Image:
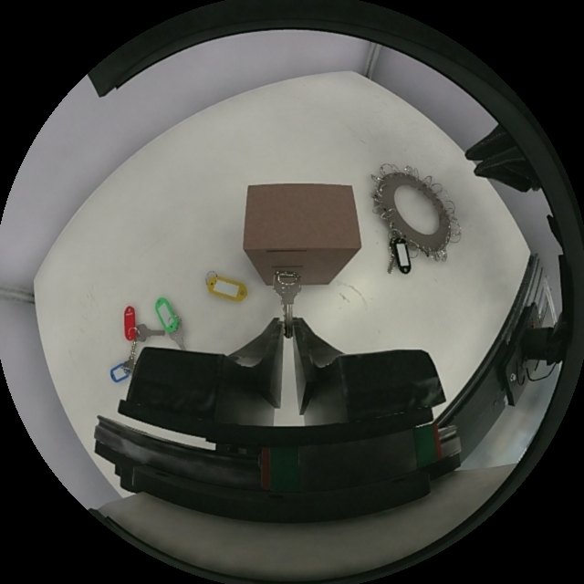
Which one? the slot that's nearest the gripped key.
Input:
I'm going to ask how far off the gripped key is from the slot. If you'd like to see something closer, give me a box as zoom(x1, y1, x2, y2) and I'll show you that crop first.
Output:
zoom(250, 260, 360, 370)
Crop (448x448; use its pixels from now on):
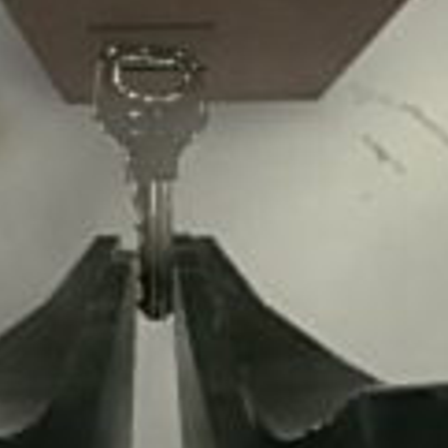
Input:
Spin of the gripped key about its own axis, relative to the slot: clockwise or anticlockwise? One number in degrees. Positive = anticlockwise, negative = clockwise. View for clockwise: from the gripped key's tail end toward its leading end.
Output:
-27
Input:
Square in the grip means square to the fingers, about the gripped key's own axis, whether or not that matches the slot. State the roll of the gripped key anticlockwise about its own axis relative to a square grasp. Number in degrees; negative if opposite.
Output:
-27
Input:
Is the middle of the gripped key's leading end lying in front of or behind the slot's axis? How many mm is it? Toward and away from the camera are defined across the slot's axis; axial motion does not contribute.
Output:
Unclear from this view: probably between 2.0 mm in front and 9.0 mm behind. A closer look or another angle would help.
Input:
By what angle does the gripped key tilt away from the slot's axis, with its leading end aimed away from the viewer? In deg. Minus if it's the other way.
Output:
-1
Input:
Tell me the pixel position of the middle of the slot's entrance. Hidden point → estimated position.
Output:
[150, 26]
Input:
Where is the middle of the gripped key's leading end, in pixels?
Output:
[150, 46]
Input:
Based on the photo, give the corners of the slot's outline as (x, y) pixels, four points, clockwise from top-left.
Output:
[83, 25], [216, 23], [215, 28], [85, 30]
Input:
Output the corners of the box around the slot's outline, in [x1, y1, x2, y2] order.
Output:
[83, 23, 216, 30]
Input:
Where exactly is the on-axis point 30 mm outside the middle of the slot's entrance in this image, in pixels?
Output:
[152, 184]
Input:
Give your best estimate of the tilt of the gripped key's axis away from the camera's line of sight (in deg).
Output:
76°
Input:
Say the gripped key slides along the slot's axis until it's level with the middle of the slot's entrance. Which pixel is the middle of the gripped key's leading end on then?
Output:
[150, 26]
